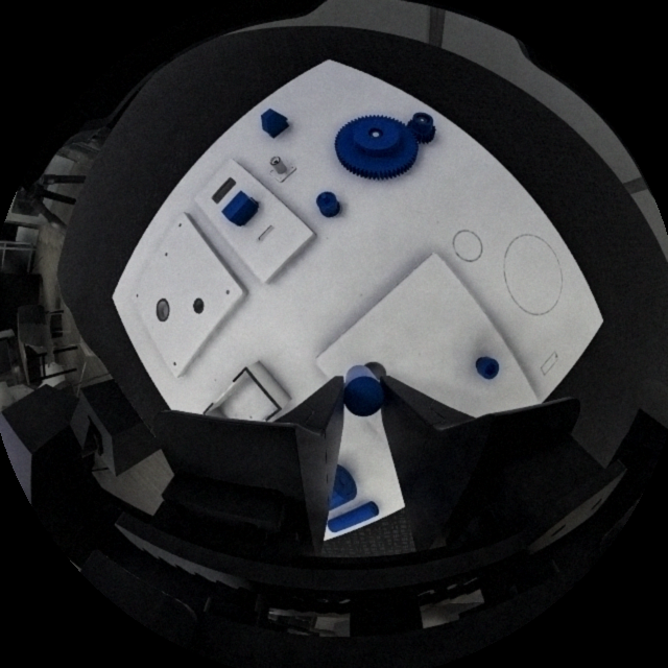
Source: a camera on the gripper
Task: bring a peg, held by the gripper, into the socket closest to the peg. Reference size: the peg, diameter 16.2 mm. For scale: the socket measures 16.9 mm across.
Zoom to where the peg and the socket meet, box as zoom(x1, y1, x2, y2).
zoom(310, 320, 420, 430)
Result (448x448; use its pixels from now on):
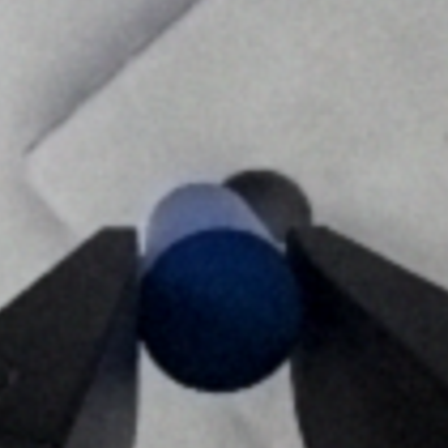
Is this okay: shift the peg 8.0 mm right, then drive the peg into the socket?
Not yet. Tilt the peg's tail end 5° left and 9° away from the camera, pivoting on its leading end. Then make that move, and guide it straight in.
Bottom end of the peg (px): [201, 238]
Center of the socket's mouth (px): [258, 222]
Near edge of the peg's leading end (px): [210, 182]
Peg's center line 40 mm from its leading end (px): [216, 293]
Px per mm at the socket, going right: 6.4
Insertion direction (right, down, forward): [0.18, -0.10, 0.98]
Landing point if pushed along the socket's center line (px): [207, 215]
